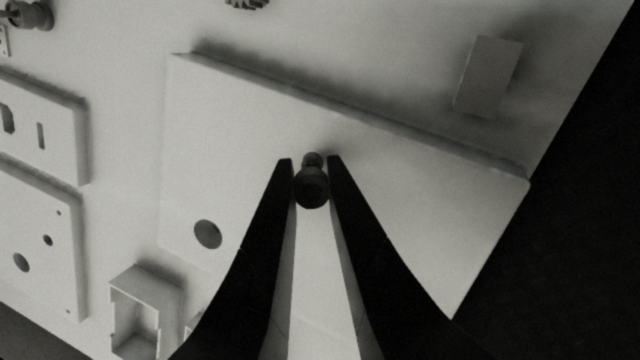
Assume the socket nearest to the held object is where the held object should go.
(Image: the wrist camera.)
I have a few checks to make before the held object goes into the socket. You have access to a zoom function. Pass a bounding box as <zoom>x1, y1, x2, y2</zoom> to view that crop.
<zoom>260, 120, 360, 220</zoom>
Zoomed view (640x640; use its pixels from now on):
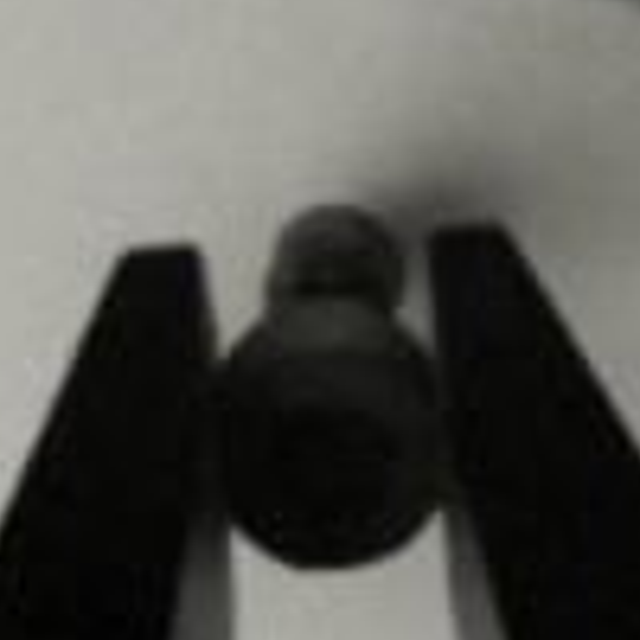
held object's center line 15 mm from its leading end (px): (327, 373)
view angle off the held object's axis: 18°
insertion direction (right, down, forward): [0.35, -0.34, 0.87]
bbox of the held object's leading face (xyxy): [261, 230, 389, 352]
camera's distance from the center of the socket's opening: 14.1 cm
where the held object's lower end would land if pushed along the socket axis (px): (345, 275)
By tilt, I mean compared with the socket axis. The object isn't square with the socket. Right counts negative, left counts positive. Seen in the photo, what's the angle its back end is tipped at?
-22°
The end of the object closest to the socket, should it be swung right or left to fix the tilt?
It should be swung right.
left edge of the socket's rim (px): (273, 265)
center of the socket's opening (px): (339, 273)
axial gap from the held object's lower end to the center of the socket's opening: 3.5 mm
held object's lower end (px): (325, 291)
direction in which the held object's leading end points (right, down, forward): [-0.03, -0.34, 0.94]
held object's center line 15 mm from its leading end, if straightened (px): (226, 372)
